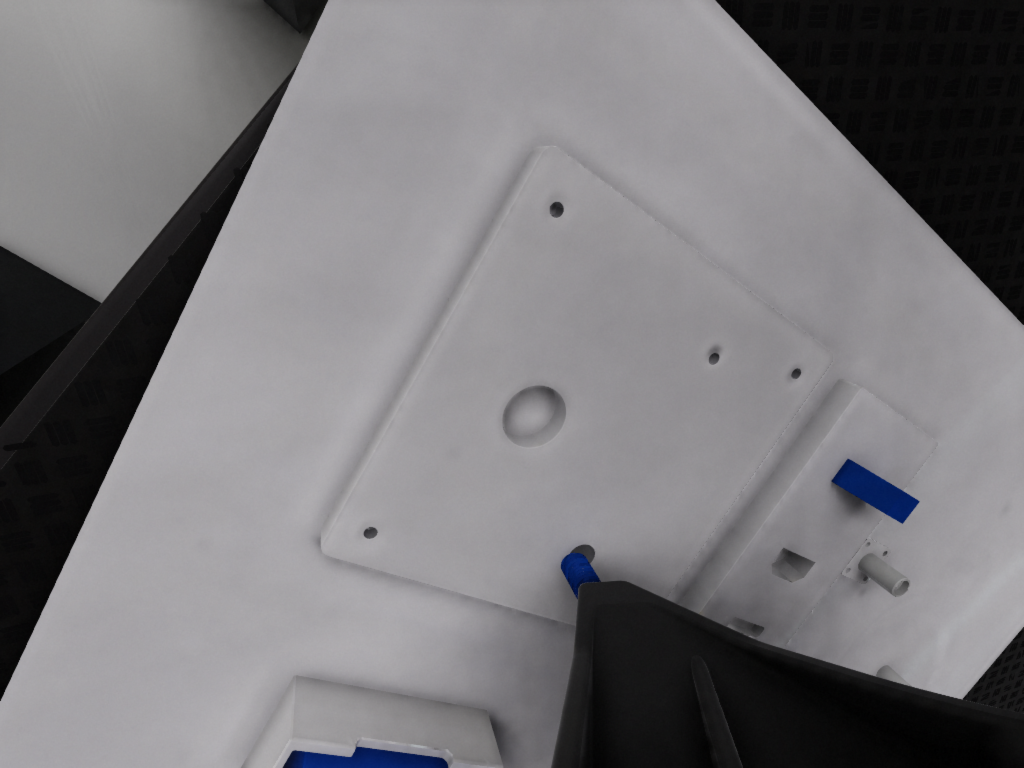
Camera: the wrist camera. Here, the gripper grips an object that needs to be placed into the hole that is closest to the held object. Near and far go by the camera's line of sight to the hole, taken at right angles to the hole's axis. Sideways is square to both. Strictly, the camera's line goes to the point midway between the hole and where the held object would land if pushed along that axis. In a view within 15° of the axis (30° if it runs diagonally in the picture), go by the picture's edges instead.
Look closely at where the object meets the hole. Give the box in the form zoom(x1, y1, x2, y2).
zoom(510, 520, 610, 620)
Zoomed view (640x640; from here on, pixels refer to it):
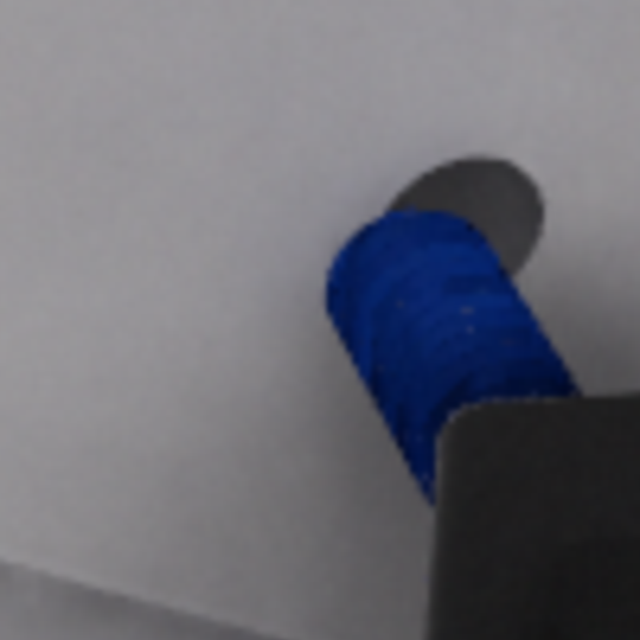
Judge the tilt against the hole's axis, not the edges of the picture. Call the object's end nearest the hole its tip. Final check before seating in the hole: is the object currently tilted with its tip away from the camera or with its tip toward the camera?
It is tilted with its tip 8° away from the camera.
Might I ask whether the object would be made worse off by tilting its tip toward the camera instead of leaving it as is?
No
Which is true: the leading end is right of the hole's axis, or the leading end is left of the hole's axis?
Left
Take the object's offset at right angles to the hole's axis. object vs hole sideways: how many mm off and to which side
3 mm, left
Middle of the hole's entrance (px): [458, 238]
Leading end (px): [409, 280]
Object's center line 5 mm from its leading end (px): [445, 343]
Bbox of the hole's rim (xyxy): [374, 160, 543, 314]
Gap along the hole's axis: 0.2 cm
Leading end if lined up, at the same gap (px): [473, 260]
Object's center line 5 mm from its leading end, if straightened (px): [453, 353]
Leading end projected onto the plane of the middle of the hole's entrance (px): [395, 258]
